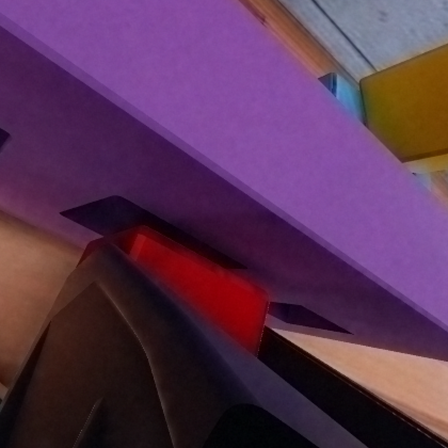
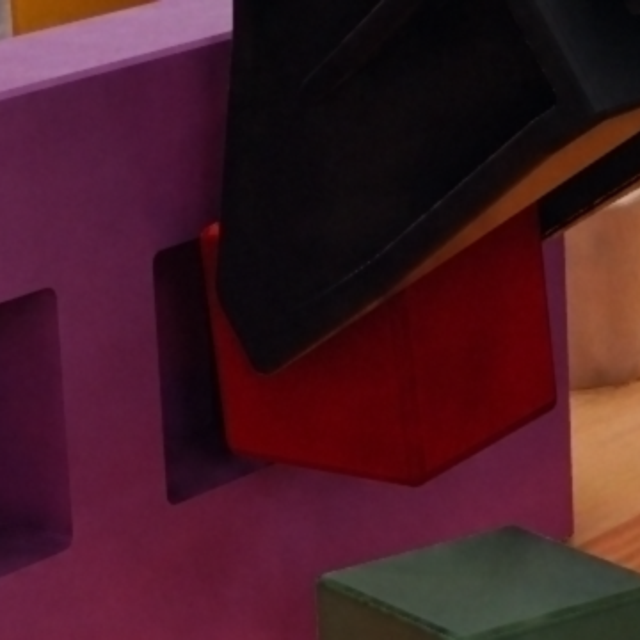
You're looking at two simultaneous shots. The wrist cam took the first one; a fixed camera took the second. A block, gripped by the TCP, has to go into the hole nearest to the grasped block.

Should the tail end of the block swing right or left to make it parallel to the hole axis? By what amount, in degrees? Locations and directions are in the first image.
right, 1.3°

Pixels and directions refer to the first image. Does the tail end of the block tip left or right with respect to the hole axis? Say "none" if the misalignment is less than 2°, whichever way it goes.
none

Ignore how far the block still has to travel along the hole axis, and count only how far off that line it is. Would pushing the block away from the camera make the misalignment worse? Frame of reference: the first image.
No

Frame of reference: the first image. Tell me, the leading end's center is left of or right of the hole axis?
right

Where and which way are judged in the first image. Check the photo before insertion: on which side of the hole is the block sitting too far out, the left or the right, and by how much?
The right, 6.8 mm

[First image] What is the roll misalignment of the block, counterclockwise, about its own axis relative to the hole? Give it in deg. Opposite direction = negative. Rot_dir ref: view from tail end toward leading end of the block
5.6

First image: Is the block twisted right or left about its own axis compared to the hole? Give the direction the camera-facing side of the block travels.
left

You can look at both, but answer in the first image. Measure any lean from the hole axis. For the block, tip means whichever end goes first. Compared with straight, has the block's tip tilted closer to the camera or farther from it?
Farther from the camera.

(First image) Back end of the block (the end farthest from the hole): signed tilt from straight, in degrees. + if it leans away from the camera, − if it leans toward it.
-1.5°
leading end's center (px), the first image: (173, 263)
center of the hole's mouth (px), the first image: (147, 239)
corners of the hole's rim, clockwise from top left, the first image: (57, 213), (117, 194), (250, 269), (165, 266)
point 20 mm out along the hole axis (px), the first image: (107, 339)
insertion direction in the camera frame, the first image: [0.31, -0.83, 0.47]
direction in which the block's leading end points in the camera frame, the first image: [0.32, -0.81, 0.49]
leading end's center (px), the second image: (284, 306)
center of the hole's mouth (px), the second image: (240, 351)
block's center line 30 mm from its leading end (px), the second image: (480, 333)
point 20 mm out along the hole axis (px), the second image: (371, 370)
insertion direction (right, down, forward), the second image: [-0.77, -0.11, 0.63]
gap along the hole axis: 3.1 mm
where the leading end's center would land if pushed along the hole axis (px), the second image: (264, 304)
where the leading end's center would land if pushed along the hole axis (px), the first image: (178, 248)
